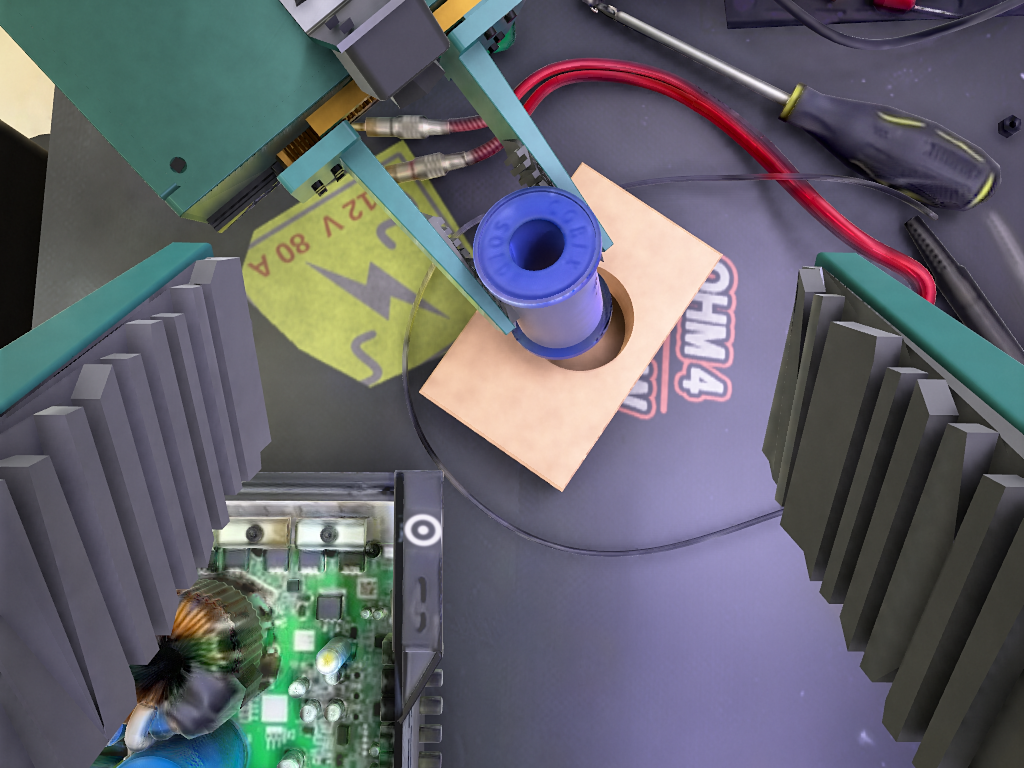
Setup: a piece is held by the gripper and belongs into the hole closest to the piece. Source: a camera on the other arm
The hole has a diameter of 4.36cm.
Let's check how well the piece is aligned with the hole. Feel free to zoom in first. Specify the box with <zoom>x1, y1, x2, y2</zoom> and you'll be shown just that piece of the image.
<zoom>410, 230, 690, 510</zoom>
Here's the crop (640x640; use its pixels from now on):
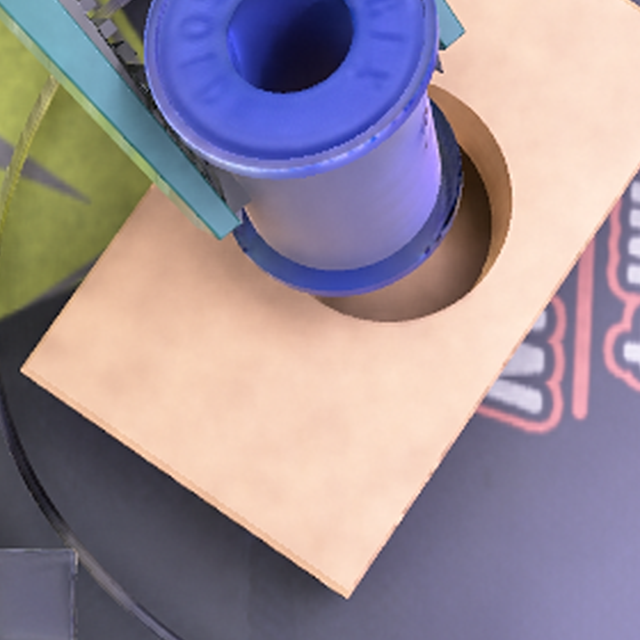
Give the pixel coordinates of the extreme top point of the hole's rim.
(385,75)
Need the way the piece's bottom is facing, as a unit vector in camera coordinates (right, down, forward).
[0.19, 0.27, 0.94]
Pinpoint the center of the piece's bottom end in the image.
(341,181)
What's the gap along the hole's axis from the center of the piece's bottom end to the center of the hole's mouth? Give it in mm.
Hard to tell from nearly end-on: about 8 to 38 mm. A look from the side would settle it.
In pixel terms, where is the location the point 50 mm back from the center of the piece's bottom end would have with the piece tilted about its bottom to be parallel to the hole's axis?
(365,99)
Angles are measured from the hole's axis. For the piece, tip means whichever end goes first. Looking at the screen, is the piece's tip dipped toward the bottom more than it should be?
Yes
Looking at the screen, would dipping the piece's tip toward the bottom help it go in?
No
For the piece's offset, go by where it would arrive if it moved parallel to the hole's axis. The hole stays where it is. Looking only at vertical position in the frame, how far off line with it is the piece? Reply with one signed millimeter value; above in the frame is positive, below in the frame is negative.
-1 mm
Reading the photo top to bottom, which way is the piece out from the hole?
Toward the bottom
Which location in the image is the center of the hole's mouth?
(387,197)
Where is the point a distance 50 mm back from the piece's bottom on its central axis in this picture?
(294,43)
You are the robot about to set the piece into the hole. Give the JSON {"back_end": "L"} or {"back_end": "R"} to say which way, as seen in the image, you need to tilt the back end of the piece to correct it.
{"back_end": "R"}
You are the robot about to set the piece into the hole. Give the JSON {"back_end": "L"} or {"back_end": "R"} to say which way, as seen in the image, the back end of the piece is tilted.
{"back_end": "L"}
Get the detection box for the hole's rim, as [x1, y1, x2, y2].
[264, 76, 511, 321]
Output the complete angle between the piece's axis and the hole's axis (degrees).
14°
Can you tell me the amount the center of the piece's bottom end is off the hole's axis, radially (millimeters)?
9 mm
